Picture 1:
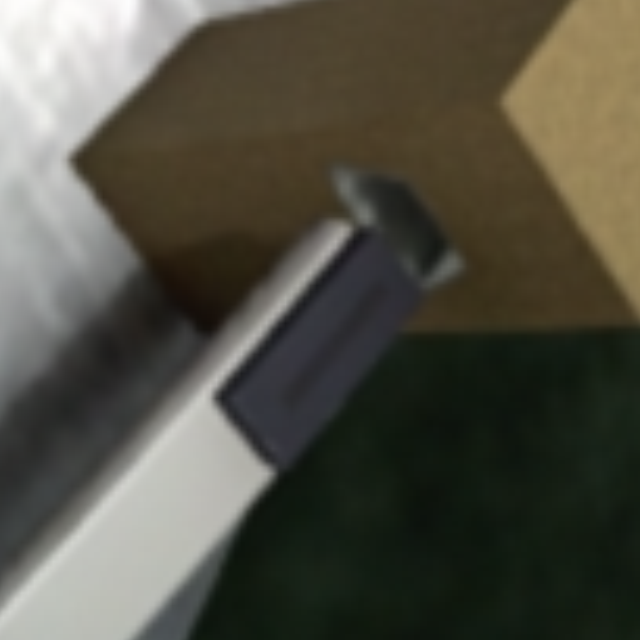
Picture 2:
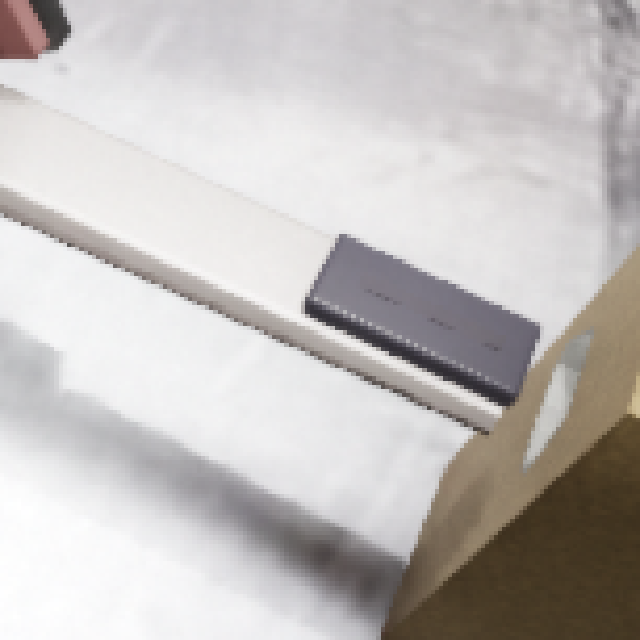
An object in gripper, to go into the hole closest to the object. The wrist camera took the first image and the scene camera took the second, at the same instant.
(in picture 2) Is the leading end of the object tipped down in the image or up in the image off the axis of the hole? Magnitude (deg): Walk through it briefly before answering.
Leading end at [521, 376]
50 mm back along its center line: [155, 206]
If it were straight, that would be at [159, 186]
The difference has a component of 19.4 px down in the image
At about 8.19 px/mm, that's 19.4 / 8.19 = 2.4 mm
Its rear end leans asin(2.4 / 50) = 3° that way, so its leading end points up in the image
Answer: up, 3°
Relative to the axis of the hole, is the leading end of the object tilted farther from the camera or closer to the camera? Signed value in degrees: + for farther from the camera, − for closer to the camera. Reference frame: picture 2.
-3
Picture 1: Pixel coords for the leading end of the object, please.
[377, 259]
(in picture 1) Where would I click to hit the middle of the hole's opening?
[400, 227]
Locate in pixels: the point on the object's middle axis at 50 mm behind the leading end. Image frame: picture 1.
[102, 578]
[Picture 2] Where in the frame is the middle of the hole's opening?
[559, 392]
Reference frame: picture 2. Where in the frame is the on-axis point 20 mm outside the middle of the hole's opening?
[417, 318]
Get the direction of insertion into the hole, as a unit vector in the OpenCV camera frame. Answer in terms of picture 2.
[0.88, 0.47, 0.07]
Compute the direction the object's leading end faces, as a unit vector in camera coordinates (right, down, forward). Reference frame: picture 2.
[0.91, 0.42, 0.02]
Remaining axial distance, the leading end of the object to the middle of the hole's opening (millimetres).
5.2 mm
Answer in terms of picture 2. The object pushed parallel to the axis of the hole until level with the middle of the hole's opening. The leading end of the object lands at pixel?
[558, 395]
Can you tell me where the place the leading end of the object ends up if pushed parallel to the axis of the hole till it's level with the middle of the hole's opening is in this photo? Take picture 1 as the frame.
[400, 229]
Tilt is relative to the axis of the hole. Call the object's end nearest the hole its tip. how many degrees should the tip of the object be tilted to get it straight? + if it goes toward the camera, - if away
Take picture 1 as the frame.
-4°
